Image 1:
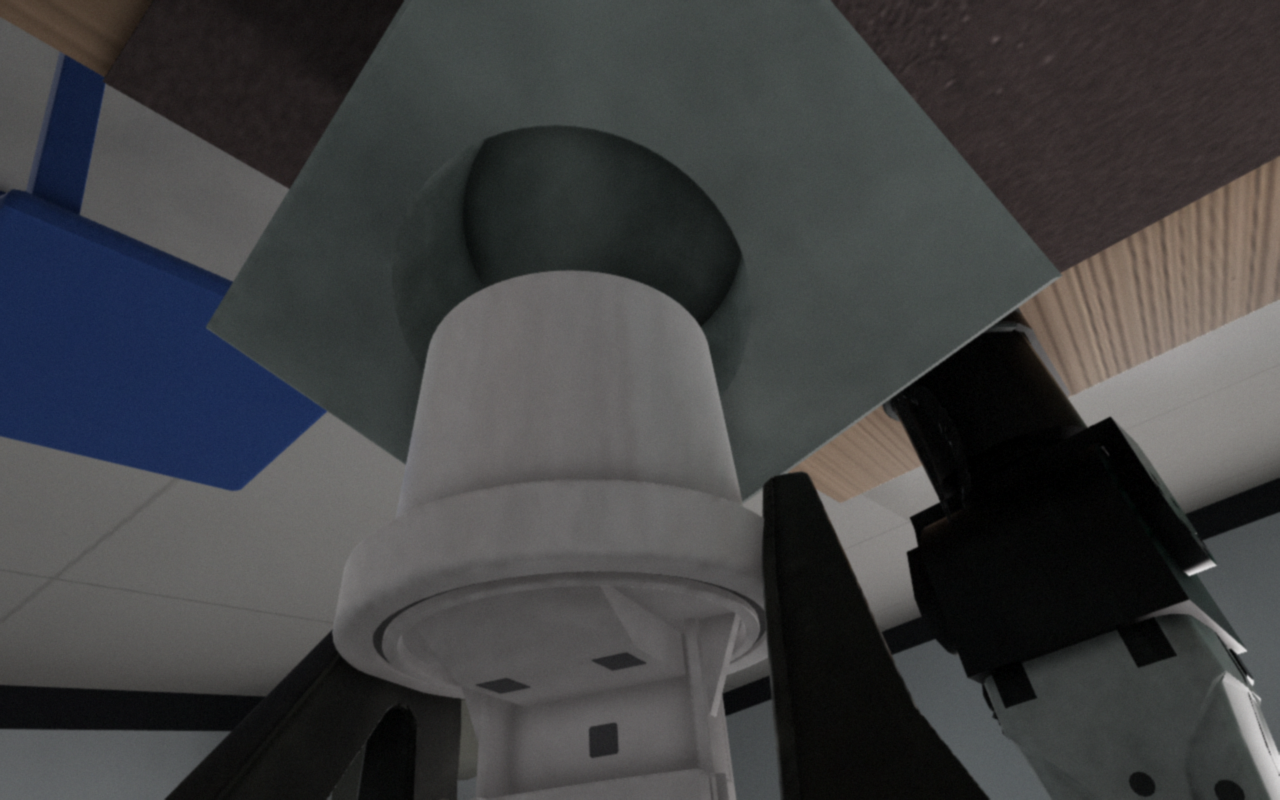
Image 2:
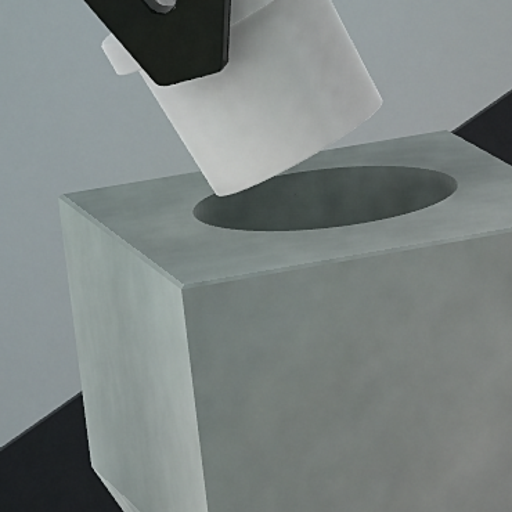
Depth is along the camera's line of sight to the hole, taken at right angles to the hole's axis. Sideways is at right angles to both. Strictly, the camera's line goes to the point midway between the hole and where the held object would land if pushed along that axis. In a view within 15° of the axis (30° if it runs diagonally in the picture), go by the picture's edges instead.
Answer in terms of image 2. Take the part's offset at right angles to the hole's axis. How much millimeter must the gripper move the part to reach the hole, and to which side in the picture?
4.1 mm to the right
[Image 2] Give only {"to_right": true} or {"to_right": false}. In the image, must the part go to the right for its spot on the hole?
{"to_right": true}
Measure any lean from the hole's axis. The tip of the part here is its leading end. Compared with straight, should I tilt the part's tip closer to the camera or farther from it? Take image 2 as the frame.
Farther from the camera.
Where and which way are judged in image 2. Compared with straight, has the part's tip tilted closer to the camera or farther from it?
Closer to the camera.
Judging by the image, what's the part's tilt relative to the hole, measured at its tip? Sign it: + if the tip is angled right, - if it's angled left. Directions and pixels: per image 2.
23.1°
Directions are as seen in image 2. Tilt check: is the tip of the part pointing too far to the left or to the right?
right
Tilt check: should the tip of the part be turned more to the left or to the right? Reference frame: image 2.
left
